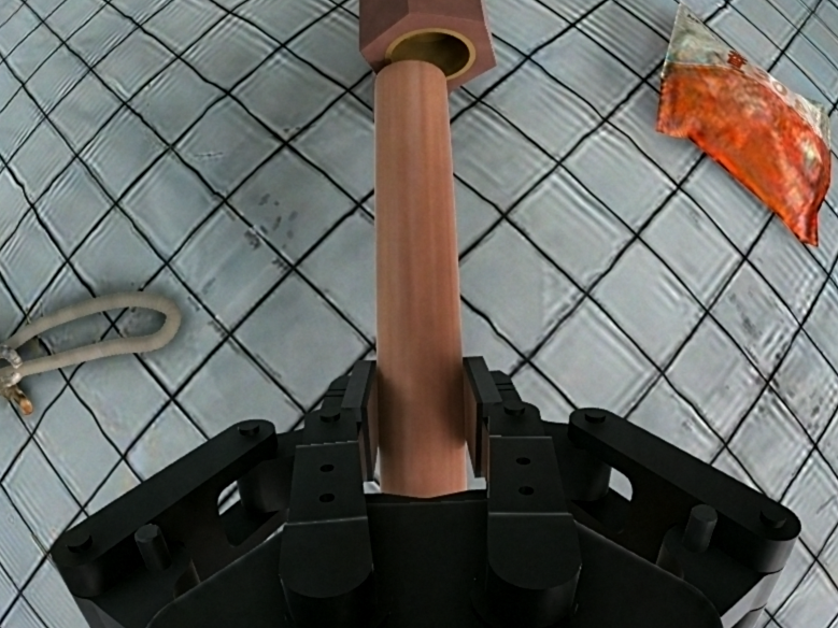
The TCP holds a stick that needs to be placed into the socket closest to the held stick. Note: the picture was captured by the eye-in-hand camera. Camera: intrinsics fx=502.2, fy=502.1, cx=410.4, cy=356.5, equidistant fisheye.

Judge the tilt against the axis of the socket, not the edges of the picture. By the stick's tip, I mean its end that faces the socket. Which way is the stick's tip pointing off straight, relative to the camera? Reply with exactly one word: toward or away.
away

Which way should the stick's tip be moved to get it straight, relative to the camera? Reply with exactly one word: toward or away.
toward

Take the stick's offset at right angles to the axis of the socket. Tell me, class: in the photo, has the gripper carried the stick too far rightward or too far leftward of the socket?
It has carried it too far leftward.

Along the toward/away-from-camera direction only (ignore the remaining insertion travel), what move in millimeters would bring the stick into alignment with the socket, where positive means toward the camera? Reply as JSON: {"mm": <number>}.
{"mm": 7.0}

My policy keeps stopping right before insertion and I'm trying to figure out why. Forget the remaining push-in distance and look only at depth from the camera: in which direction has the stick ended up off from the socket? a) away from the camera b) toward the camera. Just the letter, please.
a

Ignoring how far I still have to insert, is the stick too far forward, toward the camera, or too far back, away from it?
It's too far back.
